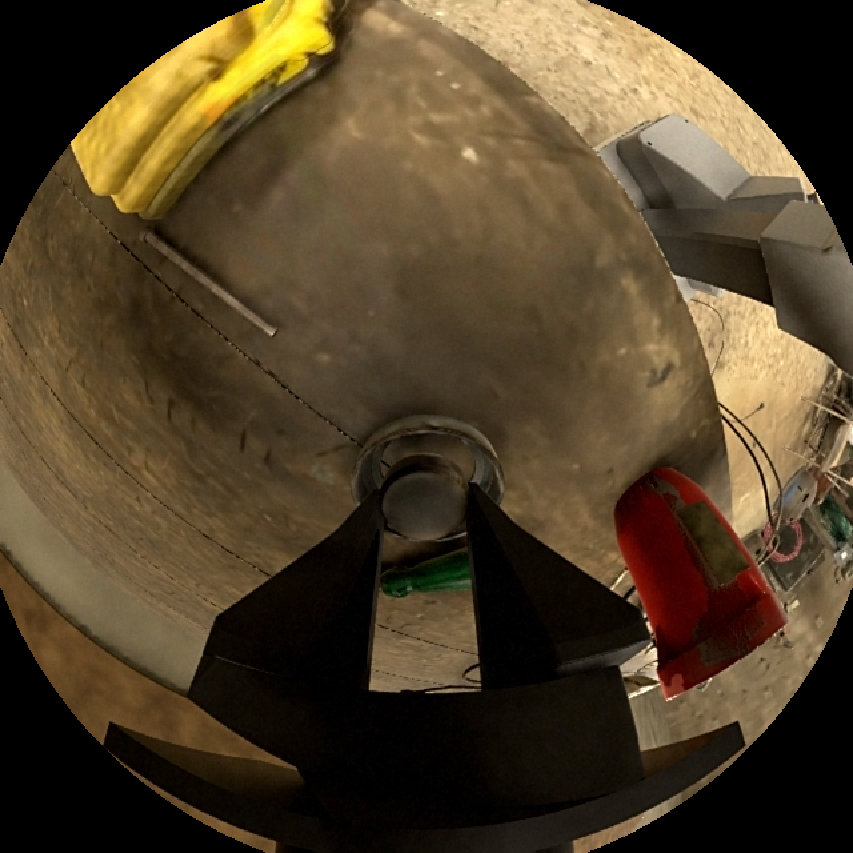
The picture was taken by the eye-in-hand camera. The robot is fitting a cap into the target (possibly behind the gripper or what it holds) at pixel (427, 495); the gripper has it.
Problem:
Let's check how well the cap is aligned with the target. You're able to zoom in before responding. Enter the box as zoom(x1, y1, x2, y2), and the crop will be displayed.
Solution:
zoom(260, 330, 520, 590)
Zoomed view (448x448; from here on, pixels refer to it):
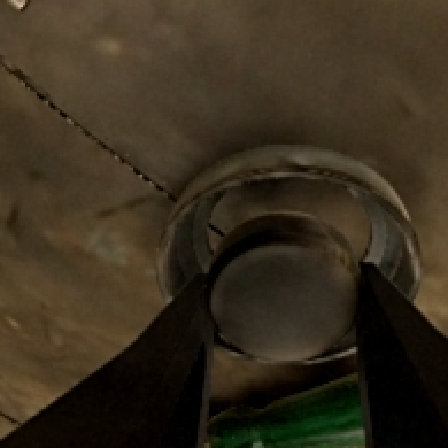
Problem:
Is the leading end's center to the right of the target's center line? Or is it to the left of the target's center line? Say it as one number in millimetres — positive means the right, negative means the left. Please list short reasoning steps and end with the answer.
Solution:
Leading end at (284, 276), target at (289, 284)
Gap along the axis ≈ 7.1 mm
Pushed straight in, it lands at (284, 254)
Its miss has a component of 4.7 px to the left
Scale that way ≈ 4.41 px/mm
Offset = 4.7 / 4.41 = 1.1 mm
Answer: -1.1
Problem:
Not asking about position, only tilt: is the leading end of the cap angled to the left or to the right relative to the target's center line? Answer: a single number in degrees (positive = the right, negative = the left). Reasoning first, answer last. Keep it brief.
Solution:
Leading end at (284, 276)
10 mm back along its center line: (284, 304)
If it were straight, that would be at (283, 310)
The difference has a component of 0.3 px to the right
At about 5.1 px/mm, that's 0.3 / 5.1 = 0.1 mm
Its rear end leans asin(0.1 / 10) = 1° that way, so its leading end points to the left
Answer: -1
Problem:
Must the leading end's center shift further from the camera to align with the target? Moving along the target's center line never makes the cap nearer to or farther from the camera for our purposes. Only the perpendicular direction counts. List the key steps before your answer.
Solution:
Leading end at (284, 276), target at (289, 284)
Gap along the axis ≈ 7.1 mm
Pushed straight in, it lands at (284, 254)
Its miss has a component of 30.0 px nearer to the camera
Scale that way ≈ 3.22 px/mm
Offset = 30.0 / 3.22 = 9.3 mm
Answer: yes
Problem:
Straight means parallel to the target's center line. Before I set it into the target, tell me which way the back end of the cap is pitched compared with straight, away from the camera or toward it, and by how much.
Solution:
Toward the camera by 10°
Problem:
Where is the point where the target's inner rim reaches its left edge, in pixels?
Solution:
(163, 281)
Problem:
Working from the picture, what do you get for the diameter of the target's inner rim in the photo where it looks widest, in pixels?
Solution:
252
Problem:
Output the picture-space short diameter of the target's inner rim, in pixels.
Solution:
182
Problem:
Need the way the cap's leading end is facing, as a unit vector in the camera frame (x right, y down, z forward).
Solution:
[0.00, -0.37, 0.93]
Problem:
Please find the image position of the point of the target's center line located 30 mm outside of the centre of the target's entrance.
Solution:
(288, 390)
